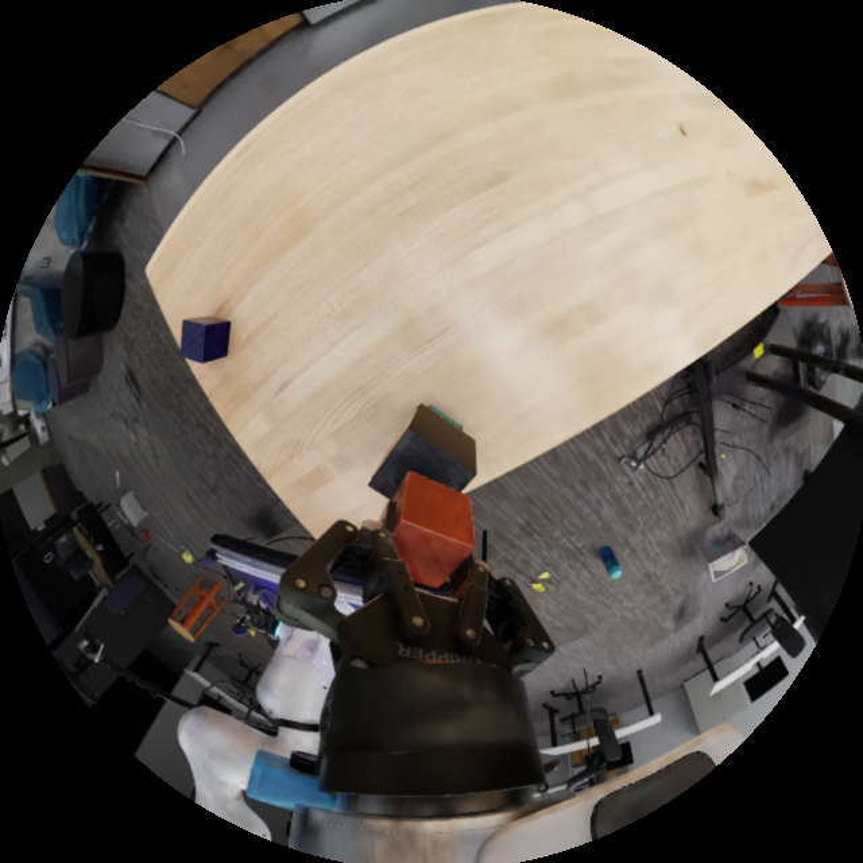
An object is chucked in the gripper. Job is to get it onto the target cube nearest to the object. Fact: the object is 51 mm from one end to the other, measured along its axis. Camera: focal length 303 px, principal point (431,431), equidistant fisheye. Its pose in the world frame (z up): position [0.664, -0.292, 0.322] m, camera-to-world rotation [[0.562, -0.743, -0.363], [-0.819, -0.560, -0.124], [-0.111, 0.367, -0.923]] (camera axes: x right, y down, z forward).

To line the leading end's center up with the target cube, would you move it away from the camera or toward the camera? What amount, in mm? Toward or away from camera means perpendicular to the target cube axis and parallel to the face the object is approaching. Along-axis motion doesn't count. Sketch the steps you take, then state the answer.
Leading end at (425,506), target cube at (419,480)
Gap along the axis ≈ 25.5 mm
Pushed straight on, it lands at (429,488)
Its miss has a component of 5.5 px away from the camera
Scale that way ≈ 1.03 px/mm
Offset = 5.5 / 1.03 = 5.3 mm
So: 5.3 mm toward
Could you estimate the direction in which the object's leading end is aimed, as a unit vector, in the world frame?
[0.01, 0.11, -0.99]
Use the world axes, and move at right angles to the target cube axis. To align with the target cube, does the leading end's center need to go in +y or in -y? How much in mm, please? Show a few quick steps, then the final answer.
Move right ≈ -9.1 mm, along [0.37, -0.93, 0.00]
Move away from the camera ≈ -5.4 mm, along [-0.93, -0.37, 0.00]
y: -9.1 × -0.93 + -5.4 × -0.37 = 10.5 mm
So: 10.5 mm +y
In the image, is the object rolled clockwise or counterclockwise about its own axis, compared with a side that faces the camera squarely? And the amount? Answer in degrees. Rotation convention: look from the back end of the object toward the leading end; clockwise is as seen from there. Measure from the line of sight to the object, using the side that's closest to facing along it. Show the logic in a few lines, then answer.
Across its leading end, its midline runs from (394,494) to (454,518)
Square to the camera, that would run from (392,504) to (458,508)
So it's rolled about 23° clockwise
So: 23° clockwise
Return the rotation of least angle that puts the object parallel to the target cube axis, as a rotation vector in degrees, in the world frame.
[-6, 1, 0]
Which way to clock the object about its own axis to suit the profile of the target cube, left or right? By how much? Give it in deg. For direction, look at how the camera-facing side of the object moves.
8° right
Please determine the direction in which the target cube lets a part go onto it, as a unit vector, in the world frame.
[0.00, 0.00, -1.00]
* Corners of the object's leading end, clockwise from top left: (408,469), (470,495), (439,537), (382,516)
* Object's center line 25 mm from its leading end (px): (423,530)
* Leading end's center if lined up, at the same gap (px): (414,498)
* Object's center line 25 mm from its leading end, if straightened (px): (420,528)
